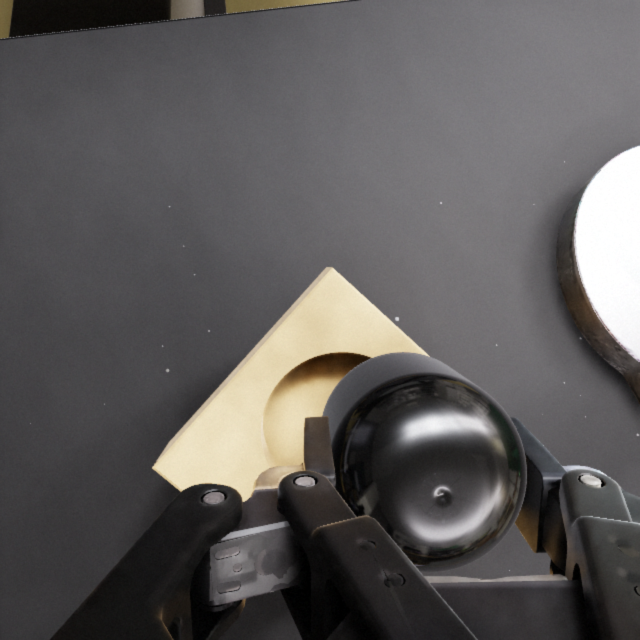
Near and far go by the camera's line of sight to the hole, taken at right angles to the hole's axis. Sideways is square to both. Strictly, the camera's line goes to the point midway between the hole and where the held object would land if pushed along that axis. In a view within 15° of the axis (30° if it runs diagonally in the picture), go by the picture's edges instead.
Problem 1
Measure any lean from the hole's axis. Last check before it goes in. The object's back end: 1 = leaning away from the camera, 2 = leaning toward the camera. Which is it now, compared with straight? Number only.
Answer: 2
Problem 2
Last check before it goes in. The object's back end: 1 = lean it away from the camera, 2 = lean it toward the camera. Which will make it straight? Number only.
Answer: 1
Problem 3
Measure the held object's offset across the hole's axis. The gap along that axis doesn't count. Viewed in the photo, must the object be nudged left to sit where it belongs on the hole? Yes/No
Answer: Yes
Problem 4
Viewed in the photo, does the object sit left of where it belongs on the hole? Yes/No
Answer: No
